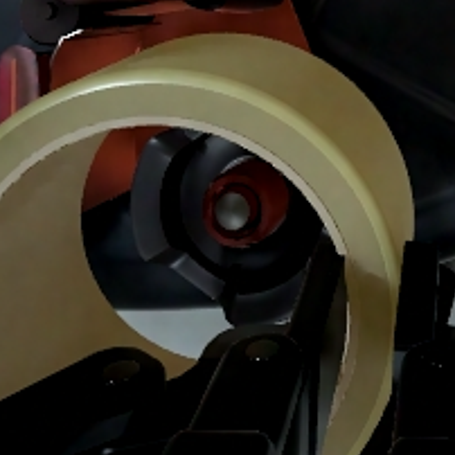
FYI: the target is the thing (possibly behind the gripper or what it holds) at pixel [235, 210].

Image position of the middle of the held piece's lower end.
(227, 218)

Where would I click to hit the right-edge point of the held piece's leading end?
(413, 215)

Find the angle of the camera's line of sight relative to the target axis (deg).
27°

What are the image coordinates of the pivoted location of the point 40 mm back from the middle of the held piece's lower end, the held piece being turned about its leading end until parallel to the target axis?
(147, 276)

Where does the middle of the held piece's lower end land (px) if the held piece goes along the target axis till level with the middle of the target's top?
(270, 186)

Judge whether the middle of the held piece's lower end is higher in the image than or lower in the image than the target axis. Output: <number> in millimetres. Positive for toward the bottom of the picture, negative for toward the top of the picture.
-7.6

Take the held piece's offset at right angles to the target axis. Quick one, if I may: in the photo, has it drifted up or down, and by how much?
Up, 7.6 mm

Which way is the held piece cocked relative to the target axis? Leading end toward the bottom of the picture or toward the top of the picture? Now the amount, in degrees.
Up, 6°

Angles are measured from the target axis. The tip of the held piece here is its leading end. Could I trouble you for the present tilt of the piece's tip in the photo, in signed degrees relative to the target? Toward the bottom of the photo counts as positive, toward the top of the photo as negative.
-6°

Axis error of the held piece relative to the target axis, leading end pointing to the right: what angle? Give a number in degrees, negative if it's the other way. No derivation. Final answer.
-7

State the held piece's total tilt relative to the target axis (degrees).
9°
